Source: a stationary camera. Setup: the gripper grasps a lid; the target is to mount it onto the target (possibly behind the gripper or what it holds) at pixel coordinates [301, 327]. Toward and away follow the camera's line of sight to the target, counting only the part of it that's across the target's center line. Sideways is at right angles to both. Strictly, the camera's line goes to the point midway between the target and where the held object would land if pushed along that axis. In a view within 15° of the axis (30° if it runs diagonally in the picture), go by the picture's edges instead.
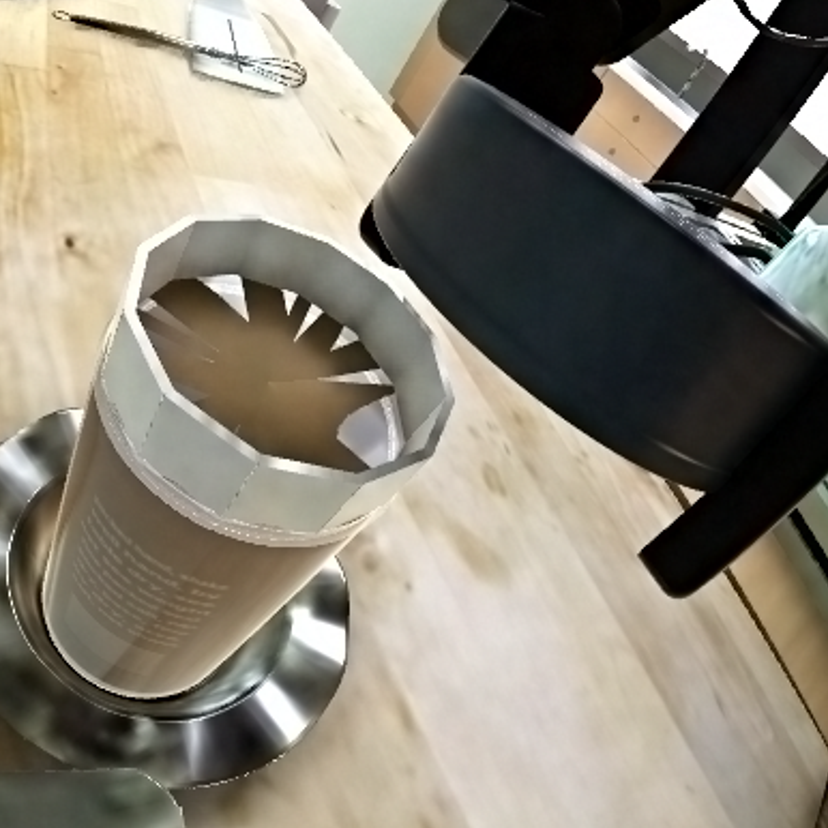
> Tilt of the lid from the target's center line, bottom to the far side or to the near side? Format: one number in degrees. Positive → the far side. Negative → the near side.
-10
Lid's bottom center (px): (574, 322)
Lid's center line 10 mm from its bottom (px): (627, 249)
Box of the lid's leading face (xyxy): [371, 188, 747, 495]
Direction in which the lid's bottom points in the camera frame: [-0.49, 0.79, 0.36]
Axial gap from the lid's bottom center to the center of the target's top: 22.0 mm
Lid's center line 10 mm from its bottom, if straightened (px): (630, 256)
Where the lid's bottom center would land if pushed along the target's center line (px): (465, 439)
